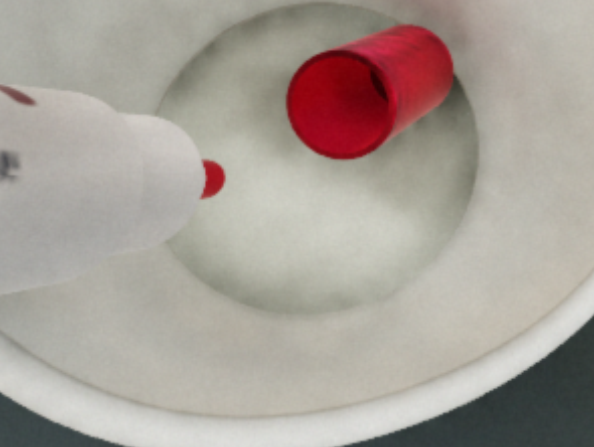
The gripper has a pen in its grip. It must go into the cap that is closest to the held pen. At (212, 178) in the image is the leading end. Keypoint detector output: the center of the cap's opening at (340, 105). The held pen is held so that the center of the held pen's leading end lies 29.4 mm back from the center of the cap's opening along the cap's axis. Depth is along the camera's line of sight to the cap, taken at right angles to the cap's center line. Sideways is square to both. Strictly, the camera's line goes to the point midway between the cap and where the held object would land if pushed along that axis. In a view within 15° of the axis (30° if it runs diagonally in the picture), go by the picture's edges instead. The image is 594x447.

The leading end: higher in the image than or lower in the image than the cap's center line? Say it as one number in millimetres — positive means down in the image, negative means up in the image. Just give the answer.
0.6
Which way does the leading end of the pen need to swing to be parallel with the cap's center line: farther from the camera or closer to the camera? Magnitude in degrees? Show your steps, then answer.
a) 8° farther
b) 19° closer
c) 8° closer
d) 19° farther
Leading end at (212, 178)
20 mm back along its center line: (85, 184)
If it were straight, that would be at (78, 250)
The difference has a component of 33.3 px closer to the camera
At about 11.53 px/mm, that's 33.3 / 11.53 = 2.9 mm
Its rear end leans asin(2.9 / 20) = 8° that way, so its leading end points farther from the camera
=> c
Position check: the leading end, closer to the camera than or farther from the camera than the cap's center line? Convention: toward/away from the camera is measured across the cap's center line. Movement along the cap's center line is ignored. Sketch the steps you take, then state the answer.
Leading end at (212, 178), cap at (340, 105)
Gap along the axis ≈ 29.4 mm
Pushed straight in, it lands at (327, 117)
Its miss has a component of 17.3 px farther from the camera
Scale that way ≈ 6.94 px/mm
Offset = 17.3 / 6.94 = 2.5 mm
=> farther
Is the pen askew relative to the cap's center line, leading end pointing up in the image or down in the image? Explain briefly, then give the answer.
Leading end at (212, 178)
20 mm back along its center line: (85, 184)
If it were straight, that would be at (78, 250)
The difference has a component of 55.2 px up in the image
At about 12.37 px/mm, that's 55.2 / 12.37 = 4.5 mm
Its rear end leans asin(4.5 / 20) = 13° that way, so its leading end points down in the image
=> down
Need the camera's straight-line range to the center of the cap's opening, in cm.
12.5 cm
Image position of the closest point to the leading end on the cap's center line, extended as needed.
(229, 163)
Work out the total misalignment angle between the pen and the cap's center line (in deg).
15
